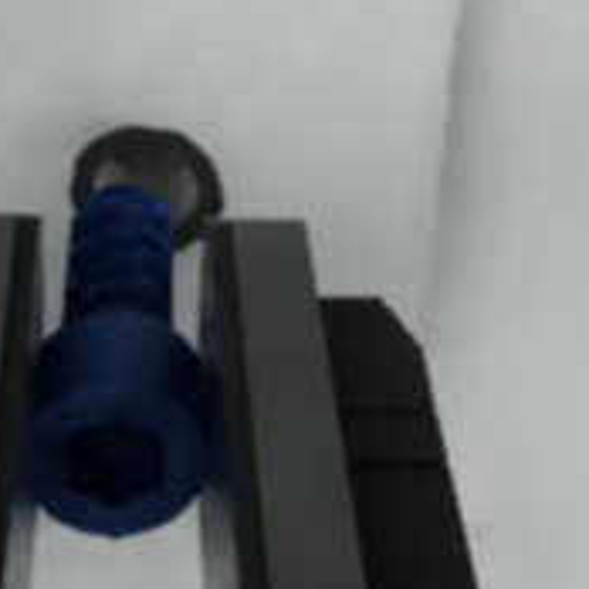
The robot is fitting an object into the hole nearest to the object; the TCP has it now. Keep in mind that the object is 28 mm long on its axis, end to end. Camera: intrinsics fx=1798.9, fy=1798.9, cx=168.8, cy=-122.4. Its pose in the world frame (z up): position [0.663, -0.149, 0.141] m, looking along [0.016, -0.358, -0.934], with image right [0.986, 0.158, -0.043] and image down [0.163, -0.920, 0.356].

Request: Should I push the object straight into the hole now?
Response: No. Swing the object's tail end 4 degrees to the left, pivoting on its leading end. Move the object 1.7 mm to the right and 1.5 mm away from the viewer. Then guide it straight in.
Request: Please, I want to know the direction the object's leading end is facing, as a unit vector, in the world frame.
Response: [-0.06, 0.01, -1.00]
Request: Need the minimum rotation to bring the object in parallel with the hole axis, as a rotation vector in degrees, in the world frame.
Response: [-1, -4, 0]
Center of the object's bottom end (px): (121,224)
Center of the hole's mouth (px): (145,192)
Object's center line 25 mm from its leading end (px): (118,430)
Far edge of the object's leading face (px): (116,267)
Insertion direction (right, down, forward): [0.04, -0.36, 0.93]
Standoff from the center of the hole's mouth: 7.7 mm
